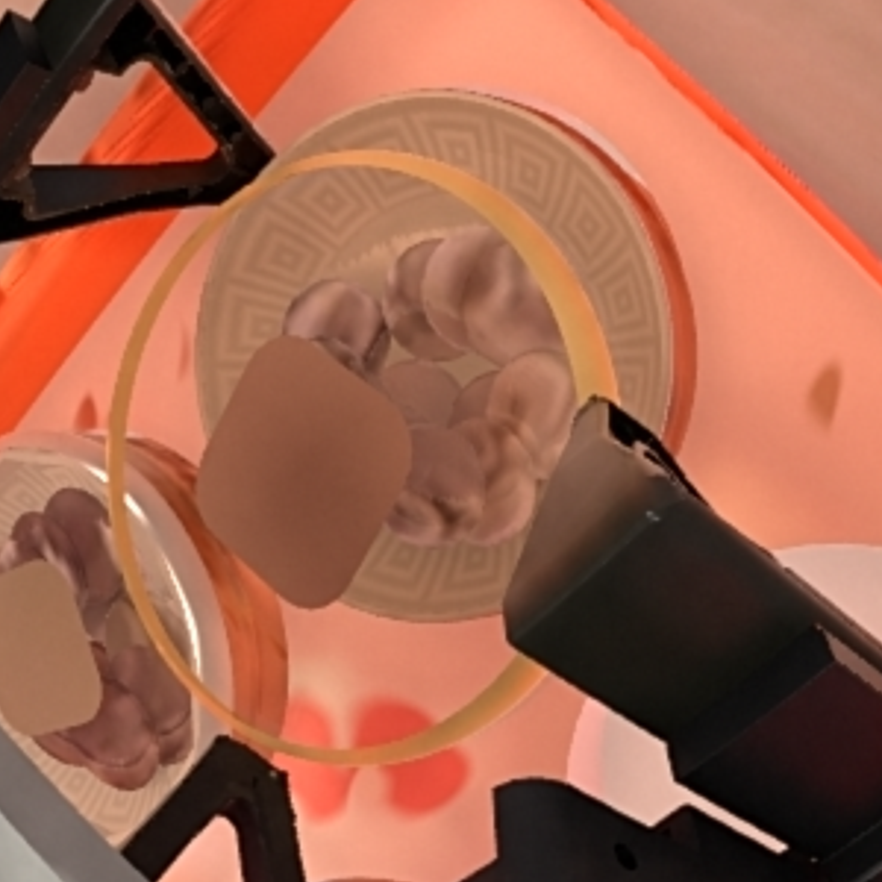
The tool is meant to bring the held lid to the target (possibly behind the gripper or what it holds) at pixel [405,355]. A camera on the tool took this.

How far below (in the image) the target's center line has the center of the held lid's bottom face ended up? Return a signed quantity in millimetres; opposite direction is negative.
19.4
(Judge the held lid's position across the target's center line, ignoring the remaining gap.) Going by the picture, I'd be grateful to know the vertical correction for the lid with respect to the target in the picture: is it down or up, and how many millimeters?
Up, 19.4 mm
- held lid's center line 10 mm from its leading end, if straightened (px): (325, 461)
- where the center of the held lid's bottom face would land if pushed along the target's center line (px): (393, 452)
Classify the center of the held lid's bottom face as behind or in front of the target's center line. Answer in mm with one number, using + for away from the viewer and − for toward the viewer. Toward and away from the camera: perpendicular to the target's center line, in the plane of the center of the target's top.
3.9
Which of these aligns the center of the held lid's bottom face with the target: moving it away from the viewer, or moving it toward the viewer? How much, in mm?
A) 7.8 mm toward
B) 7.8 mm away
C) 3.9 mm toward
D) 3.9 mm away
C
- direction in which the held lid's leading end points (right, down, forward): [0.52, 0.18, 0.84]
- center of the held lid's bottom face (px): (353, 457)
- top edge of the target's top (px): (393, 92)
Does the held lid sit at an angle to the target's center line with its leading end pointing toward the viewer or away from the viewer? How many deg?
toward, 5°
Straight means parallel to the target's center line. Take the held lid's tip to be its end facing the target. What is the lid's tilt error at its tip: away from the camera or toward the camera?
The tip is off by 5° toward the camera.
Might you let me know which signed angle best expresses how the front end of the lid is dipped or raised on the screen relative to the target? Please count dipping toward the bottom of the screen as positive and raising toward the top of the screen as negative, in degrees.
+6°
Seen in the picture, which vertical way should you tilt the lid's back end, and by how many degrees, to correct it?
Down, 6°
